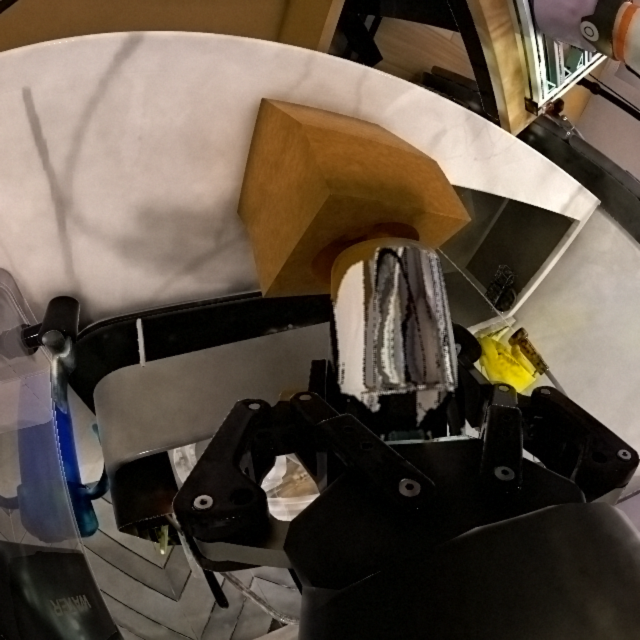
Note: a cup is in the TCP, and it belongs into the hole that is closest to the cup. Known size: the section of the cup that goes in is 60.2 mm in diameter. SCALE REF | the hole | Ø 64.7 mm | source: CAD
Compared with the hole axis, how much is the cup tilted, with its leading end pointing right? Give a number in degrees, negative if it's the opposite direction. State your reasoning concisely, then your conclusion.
Leading end at [385, 260]
50 mm back along its center line: [392, 353]
If it were straight, that would be at [418, 348]
The difference has a component of 27.0 px left
At about 2.04 px/mm, that's 27.0 / 2.04 = 13.2 mm
Its back end leans asin(13.2 / 50) = 15° that way, so its leading end points right
Final answer: +15
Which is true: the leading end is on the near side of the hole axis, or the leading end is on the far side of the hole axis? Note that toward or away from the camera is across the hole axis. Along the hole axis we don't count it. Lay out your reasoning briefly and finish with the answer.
Leading end at [385, 260], hole at [365, 257]
Gap along the axis ≈ 8.4 mm
Pushed straight in, it lands at [380, 246]
Its miss has a component of 4.4 px to the near side
Scale that way ≈ 0.79 px/mm
Offset = 4.4 / 0.79 = 5.6 mm
Final answer: near side
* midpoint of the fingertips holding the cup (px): [387, 370]
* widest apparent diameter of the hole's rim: 115 px
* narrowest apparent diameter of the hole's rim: 51 px
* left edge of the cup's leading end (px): [337, 266]
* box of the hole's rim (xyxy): [310, 222, 419, 284]
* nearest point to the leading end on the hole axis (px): [370, 270]
